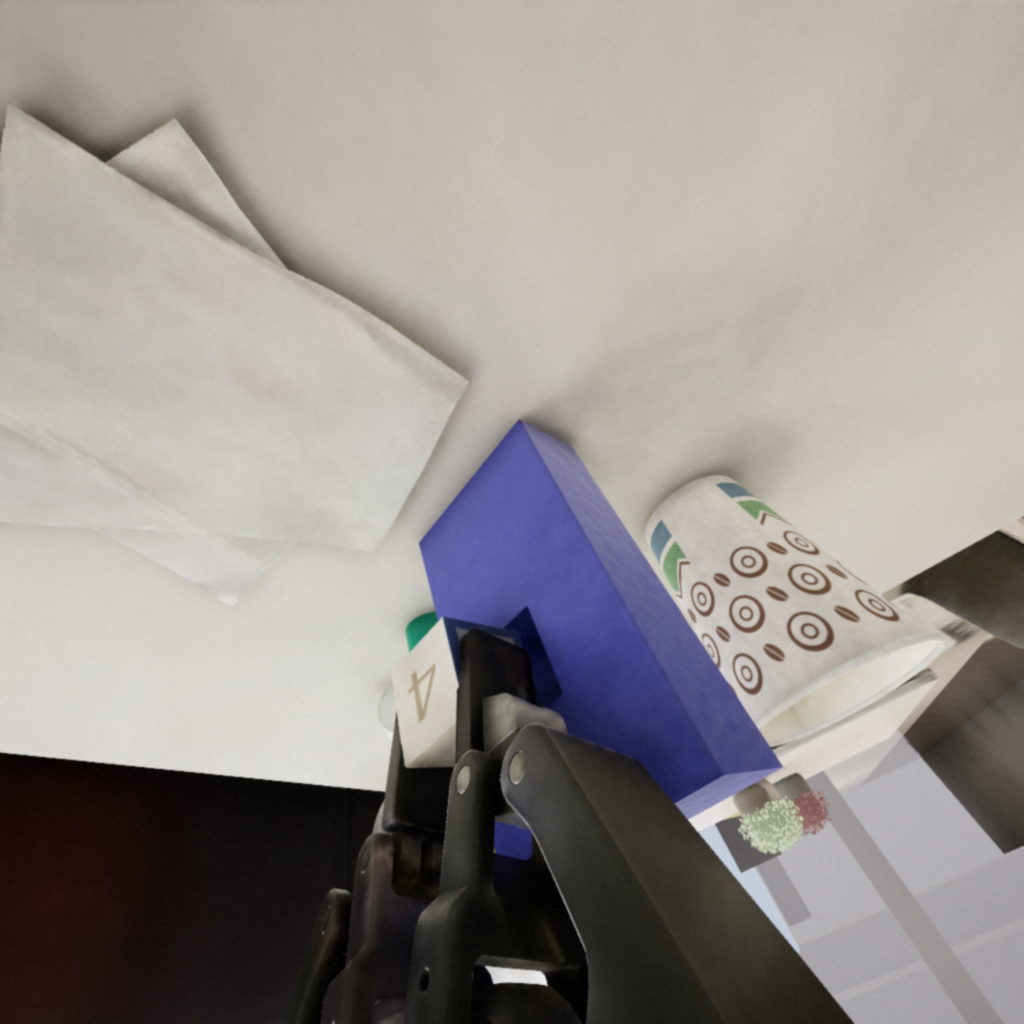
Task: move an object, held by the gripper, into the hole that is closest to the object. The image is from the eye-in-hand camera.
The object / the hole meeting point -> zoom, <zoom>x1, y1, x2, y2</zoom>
<zoom>400, 540, 690, 830</zoom>
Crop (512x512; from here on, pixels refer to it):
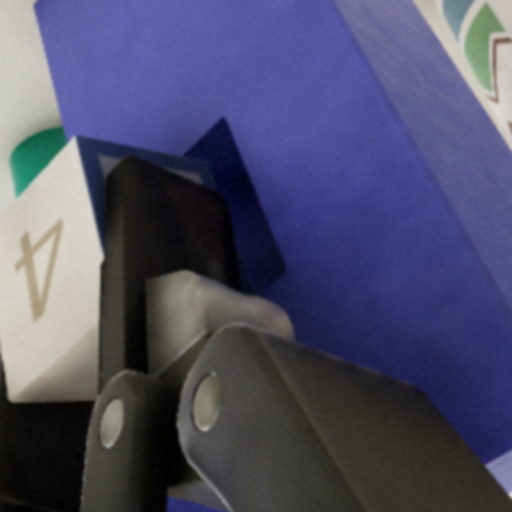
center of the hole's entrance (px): [199, 236]
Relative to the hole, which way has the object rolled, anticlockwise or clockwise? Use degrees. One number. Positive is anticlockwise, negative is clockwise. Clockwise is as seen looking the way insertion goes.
1
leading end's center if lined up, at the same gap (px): [195, 236]
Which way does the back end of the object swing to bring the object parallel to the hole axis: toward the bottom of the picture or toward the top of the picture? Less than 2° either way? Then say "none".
none
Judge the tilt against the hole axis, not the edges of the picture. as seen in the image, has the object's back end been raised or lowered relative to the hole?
it's been raised.
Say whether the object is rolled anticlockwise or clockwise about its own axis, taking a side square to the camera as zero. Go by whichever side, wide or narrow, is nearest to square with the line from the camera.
anticlockwise
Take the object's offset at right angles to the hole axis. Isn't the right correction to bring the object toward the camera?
Yes
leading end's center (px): [182, 277]
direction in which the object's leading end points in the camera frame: [0.74, 0.30, 0.60]
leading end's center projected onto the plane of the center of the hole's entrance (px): [186, 277]
